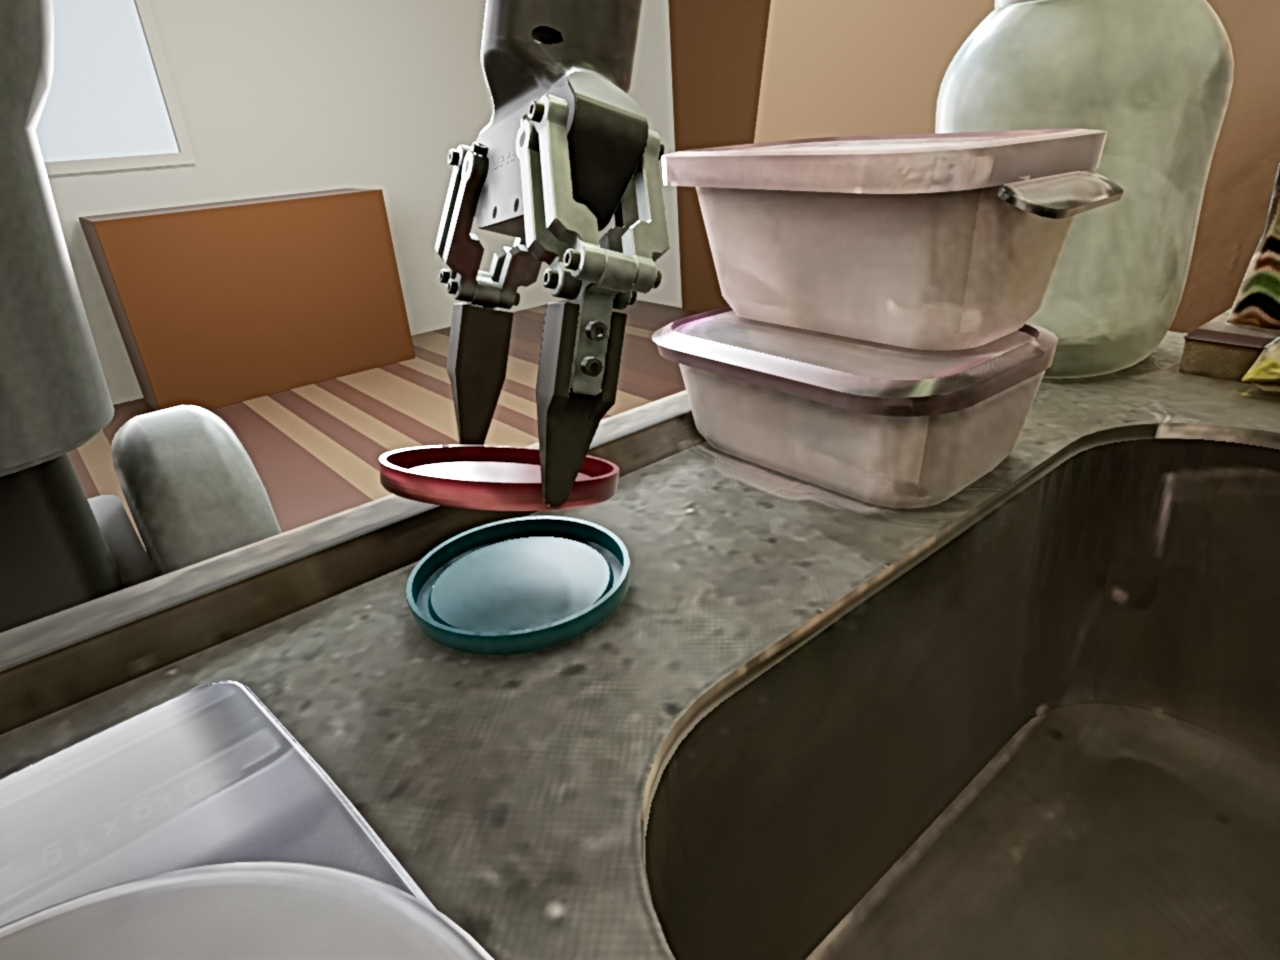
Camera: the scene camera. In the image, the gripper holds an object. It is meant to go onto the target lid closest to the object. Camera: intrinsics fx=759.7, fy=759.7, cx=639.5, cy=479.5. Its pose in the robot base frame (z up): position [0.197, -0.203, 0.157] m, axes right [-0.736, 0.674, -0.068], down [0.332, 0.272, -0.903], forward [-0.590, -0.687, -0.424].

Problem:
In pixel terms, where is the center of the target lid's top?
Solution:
(519, 568)
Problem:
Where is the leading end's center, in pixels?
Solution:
(501, 486)
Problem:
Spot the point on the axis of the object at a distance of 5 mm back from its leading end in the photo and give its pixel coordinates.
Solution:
(502, 472)
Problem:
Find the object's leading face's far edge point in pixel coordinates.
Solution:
(494, 468)
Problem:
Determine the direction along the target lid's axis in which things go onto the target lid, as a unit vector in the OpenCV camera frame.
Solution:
[0.07, 0.90, 0.42]
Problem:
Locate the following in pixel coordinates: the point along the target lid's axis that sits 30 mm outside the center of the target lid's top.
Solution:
(507, 495)
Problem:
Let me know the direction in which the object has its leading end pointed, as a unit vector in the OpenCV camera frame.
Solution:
[-0.07, 0.98, 0.16]
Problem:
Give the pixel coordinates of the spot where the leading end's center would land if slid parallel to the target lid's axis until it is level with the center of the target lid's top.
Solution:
(514, 568)
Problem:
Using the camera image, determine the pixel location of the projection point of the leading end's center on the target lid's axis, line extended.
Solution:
(506, 486)
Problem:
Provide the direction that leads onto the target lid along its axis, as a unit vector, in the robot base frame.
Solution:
[0.00, 0.00, -1.00]
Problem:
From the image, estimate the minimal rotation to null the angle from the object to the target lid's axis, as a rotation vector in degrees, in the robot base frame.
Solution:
[-6, 16, 0]
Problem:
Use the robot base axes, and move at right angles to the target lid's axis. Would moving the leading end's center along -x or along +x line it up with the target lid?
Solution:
-x
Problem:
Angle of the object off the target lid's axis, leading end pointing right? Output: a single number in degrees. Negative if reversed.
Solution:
-11
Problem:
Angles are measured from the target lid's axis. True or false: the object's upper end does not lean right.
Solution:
false
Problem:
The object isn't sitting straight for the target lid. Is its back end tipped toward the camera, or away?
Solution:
Away
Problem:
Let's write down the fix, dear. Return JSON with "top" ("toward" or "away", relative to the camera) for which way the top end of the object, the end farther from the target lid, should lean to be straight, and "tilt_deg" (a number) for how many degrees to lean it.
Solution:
{"top": "toward", "tilt_deg": 14}
